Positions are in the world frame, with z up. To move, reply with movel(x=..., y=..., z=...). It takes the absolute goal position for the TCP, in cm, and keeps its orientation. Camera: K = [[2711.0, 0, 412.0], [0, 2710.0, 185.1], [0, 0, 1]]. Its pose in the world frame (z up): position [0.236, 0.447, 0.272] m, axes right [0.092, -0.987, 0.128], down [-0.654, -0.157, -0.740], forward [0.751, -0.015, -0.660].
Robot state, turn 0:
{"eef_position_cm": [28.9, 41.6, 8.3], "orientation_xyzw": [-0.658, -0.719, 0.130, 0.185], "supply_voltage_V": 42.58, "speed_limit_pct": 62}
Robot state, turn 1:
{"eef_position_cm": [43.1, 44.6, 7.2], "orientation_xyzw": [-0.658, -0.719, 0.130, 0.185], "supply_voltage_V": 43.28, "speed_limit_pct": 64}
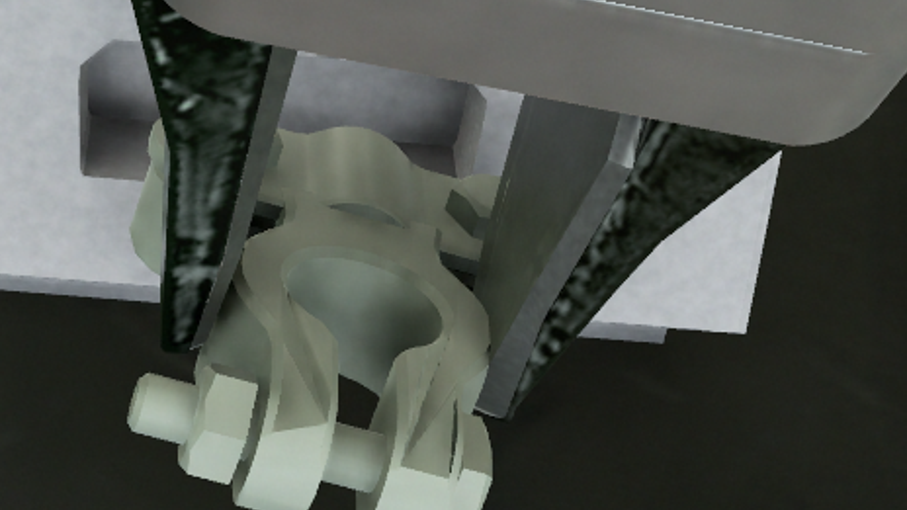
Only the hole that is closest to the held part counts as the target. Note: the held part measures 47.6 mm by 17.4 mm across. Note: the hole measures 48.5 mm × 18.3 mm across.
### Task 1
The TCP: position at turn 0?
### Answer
[28.9, 41.6, 8.3]

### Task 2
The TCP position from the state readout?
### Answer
[43.1, 44.6, 7.2]
